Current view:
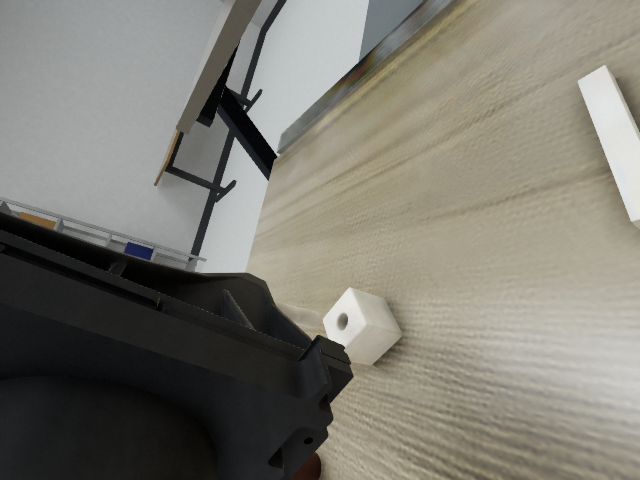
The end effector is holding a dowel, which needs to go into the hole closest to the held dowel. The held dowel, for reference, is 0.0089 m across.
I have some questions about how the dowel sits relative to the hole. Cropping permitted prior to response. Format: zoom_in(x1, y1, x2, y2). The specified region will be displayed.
zoom_in(250, 280, 360, 390)
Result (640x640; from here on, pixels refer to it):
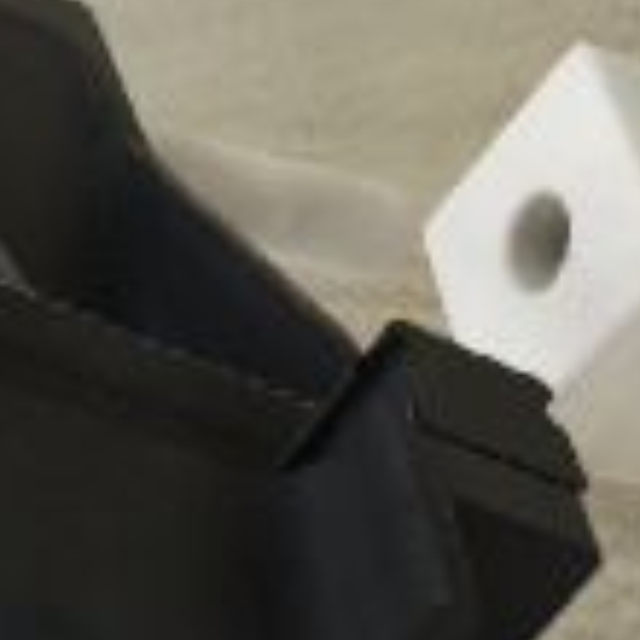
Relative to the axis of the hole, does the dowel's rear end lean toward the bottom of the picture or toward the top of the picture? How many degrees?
1° down
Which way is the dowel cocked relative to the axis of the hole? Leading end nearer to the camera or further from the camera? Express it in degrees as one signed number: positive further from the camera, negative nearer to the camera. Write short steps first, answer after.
If it were straight, the dowel would be seen about 58° from end-on
It's seen about 47° from end-on
Its rear end leans 58 - 47 = 11° nearer to the camera, so its leading end points further from the camera
Answer: +11
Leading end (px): [381, 233]
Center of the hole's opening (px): [533, 241]
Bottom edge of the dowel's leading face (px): [370, 280]
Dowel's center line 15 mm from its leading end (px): [262, 205]
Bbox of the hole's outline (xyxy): [500, 188, 566, 294]
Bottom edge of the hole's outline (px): [520, 294]
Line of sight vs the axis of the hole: 53°
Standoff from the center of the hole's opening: 15.5 mm
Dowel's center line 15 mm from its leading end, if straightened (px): [245, 199]
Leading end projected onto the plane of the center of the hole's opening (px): [511, 266]
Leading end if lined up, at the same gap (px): [403, 206]
